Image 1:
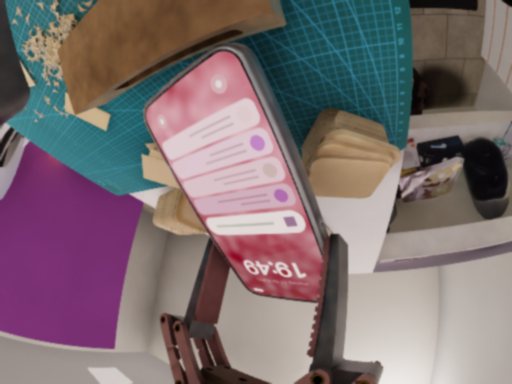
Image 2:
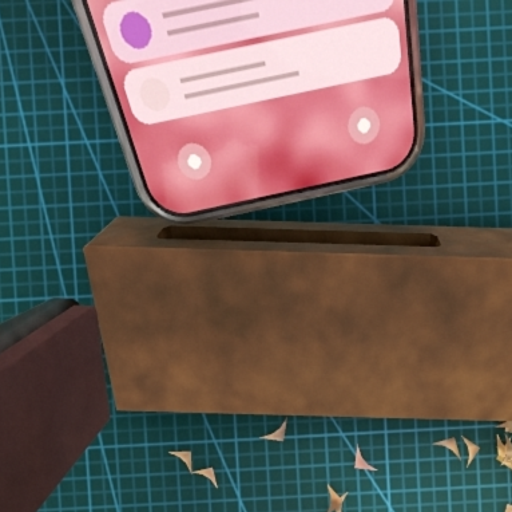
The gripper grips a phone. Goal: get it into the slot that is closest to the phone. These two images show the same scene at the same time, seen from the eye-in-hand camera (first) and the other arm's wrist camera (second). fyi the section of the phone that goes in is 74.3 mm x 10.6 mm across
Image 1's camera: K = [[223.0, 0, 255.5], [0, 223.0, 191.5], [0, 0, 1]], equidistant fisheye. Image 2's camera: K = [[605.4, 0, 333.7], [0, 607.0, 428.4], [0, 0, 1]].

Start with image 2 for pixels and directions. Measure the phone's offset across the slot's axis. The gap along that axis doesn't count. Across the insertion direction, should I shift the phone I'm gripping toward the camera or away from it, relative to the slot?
I should shift it toward the camera.
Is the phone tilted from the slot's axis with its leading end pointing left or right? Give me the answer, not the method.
right
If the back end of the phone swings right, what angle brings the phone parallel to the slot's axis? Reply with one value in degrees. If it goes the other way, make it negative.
11
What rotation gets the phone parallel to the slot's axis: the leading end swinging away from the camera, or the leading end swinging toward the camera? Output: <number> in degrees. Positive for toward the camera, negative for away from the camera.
0
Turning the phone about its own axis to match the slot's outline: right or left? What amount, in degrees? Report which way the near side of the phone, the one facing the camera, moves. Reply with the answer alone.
10° left
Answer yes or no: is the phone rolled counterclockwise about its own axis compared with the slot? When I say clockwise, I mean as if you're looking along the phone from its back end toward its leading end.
yes
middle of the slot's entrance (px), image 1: [167, 61]
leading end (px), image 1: [179, 75]
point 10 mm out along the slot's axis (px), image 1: [172, 80]
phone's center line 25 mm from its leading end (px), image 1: [202, 121]
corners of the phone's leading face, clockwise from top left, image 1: [141, 105], [220, 39], [235, 40], [155, 100]
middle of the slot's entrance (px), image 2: [299, 236]
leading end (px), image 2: [289, 200]
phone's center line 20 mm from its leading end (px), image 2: [272, 117]
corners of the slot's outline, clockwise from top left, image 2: [165, 225], [436, 233], [442, 247], [154, 238]
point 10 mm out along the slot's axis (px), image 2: [299, 197]
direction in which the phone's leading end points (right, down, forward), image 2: [0.16, 0.80, 0.57]
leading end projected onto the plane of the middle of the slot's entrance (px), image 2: [289, 232]
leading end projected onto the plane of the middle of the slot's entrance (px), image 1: [175, 59]
